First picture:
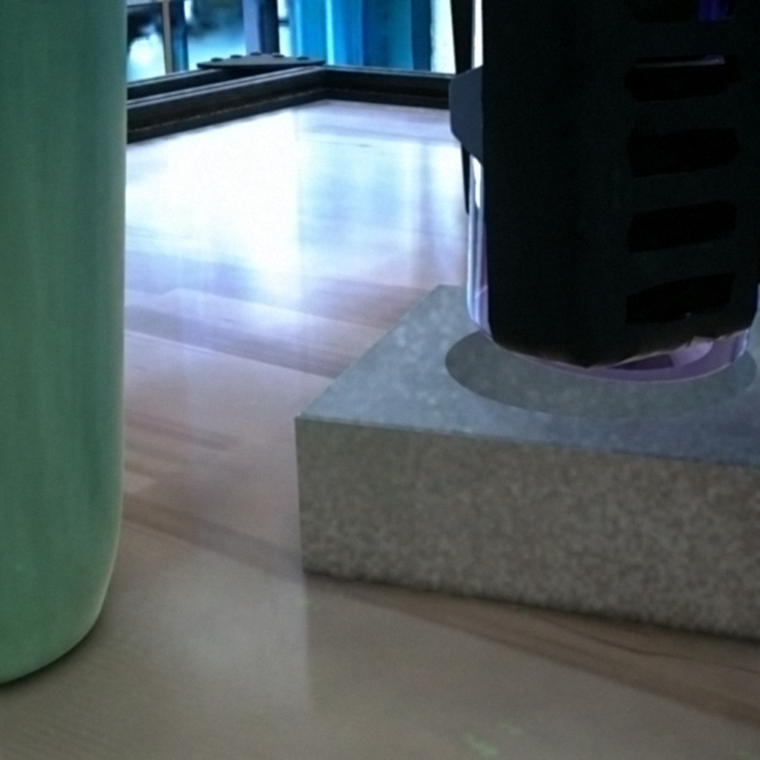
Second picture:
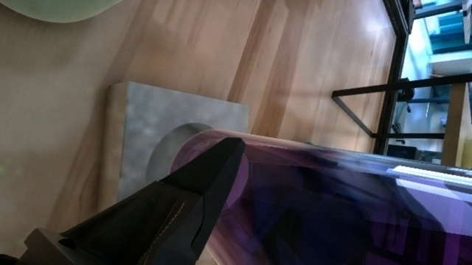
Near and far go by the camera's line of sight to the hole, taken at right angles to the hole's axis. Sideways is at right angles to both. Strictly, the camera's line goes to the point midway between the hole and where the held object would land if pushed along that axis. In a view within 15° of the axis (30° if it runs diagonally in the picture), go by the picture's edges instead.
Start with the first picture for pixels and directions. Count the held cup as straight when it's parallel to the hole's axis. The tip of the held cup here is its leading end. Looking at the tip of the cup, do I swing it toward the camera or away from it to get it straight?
Toward
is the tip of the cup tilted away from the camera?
yes
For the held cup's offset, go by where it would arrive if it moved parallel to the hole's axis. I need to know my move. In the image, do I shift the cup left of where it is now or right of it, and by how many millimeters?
Left of it, 1.4 mm
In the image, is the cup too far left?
No
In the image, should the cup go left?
Yes
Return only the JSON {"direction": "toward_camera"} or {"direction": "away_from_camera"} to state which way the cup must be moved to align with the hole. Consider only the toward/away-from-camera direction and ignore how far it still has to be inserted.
{"direction": "toward_camera"}
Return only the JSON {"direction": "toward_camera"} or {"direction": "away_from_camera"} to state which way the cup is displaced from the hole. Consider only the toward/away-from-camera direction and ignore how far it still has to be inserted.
{"direction": "away_from_camera"}
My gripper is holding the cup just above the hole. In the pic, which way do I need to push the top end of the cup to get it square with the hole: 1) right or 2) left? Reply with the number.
2
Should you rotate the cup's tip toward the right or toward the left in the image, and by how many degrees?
Toward the right, 6°
